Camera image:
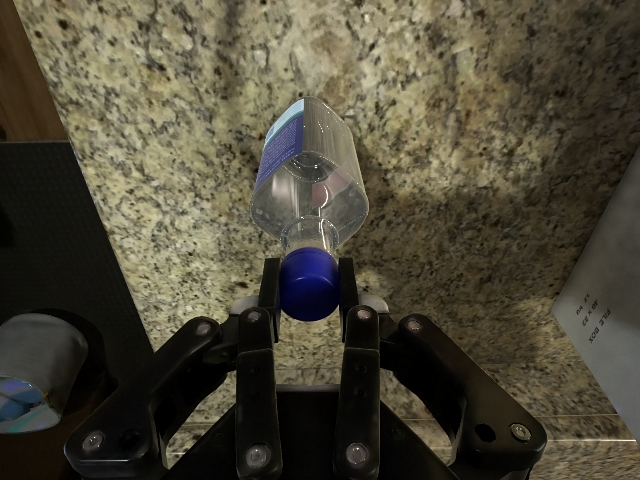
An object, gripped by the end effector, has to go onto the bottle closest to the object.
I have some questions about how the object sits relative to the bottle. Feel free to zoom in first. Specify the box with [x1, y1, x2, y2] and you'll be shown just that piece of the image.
[250, 210, 370, 330]
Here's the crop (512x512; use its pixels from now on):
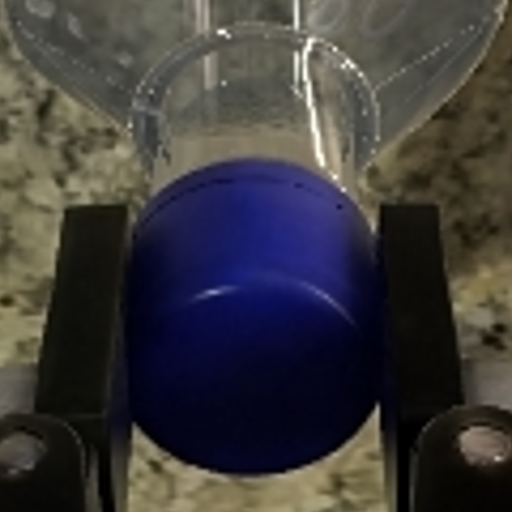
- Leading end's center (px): [251, 266]
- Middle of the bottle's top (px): [255, 231]
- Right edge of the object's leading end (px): [379, 266]
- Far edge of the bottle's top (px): [255, 309]
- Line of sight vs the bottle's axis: 39.6 degrees
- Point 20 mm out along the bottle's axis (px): [255, 346]
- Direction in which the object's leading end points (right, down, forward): [-0.02, -0.52, 0.85]
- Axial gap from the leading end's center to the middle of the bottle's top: 4.2 mm
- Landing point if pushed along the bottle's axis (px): [251, 243]
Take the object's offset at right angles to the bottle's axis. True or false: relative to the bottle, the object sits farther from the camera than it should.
True
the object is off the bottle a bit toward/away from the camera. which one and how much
away, 1.9 mm
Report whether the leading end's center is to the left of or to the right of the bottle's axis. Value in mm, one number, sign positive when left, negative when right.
0.5
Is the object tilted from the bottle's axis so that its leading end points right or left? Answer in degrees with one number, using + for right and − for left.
0.3
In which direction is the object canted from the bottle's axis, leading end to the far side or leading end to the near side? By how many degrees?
4.7 degrees to the far side
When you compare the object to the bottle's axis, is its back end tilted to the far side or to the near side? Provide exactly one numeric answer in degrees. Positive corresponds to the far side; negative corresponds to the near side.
-4.7
